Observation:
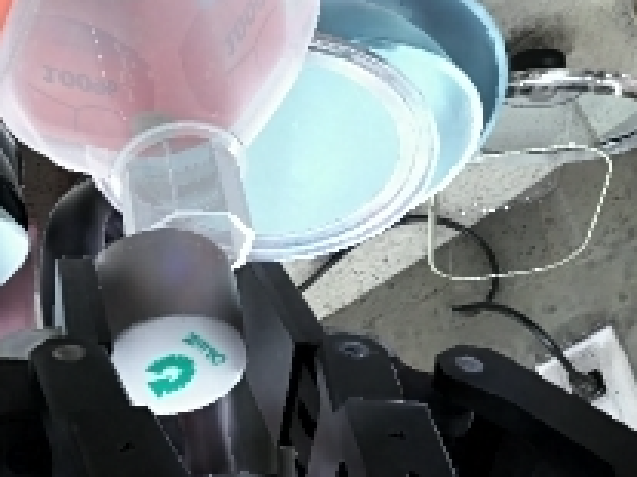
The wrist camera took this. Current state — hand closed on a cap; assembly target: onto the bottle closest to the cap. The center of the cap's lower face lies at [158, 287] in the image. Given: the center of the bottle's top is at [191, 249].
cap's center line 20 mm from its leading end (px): [169, 355]
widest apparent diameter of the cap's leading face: 153 px
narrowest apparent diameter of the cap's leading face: 113 px
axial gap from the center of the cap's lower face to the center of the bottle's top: 0.007 m
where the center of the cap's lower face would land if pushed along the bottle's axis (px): [154, 262]
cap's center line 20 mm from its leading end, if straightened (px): [169, 369]
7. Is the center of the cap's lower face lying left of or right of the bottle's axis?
left
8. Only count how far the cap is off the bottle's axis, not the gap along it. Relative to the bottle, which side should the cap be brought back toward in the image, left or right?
Right
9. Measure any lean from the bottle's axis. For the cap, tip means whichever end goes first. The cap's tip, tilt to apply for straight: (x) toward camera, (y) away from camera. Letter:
x
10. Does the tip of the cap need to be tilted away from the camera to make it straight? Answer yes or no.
no
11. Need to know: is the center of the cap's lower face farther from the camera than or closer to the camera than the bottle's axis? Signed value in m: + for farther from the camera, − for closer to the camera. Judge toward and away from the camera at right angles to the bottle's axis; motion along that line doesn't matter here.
0.002
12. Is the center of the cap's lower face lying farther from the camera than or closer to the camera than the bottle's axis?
farther
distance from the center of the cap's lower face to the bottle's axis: 0.009 m
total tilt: 14°
